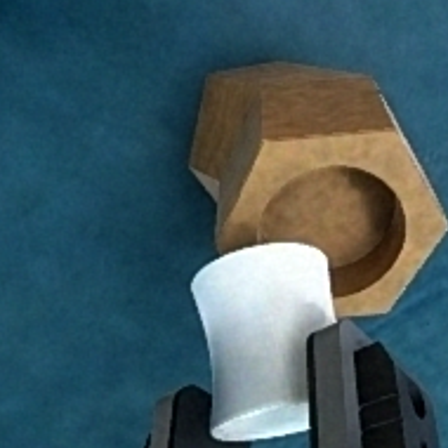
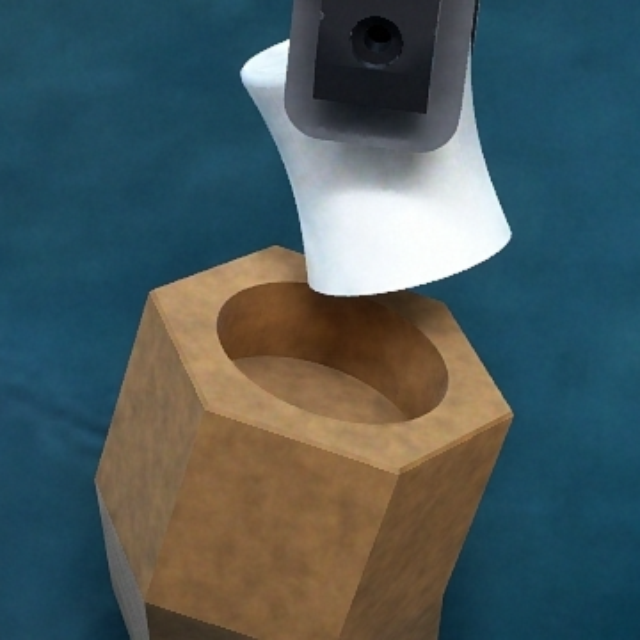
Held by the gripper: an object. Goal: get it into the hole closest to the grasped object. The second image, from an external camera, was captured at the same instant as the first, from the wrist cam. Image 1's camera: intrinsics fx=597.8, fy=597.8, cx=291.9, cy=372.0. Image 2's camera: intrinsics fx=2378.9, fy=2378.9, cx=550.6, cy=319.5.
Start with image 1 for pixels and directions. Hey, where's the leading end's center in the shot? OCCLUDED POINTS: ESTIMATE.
(260, 277)

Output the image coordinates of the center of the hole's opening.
(332, 237)

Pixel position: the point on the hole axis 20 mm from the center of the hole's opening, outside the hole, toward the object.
(342, 291)

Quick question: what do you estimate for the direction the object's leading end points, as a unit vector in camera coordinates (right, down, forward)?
[-0.21, -0.95, 0.25]

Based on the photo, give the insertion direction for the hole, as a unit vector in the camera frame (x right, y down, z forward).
[-0.05, -0.68, 0.74]

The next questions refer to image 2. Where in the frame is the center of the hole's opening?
(333, 350)

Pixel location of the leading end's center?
(409, 256)

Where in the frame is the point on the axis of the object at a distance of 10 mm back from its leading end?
(391, 187)

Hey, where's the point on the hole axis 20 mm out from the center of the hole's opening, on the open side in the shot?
(376, 224)

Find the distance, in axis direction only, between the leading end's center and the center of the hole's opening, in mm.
8.8

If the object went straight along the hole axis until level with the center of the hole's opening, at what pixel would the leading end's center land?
(391, 309)

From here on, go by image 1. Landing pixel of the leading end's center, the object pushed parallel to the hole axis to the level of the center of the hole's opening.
(259, 255)

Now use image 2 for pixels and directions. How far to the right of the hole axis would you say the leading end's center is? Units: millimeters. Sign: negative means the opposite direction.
5.4

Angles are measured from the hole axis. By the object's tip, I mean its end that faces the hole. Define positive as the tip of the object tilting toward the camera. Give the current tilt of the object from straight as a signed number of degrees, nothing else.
10

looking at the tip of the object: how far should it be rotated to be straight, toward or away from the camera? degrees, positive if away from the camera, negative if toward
+10°

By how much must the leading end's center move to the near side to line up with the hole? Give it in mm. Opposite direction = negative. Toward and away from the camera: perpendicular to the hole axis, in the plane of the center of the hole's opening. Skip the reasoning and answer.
15.2

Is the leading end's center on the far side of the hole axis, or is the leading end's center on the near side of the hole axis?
Far side
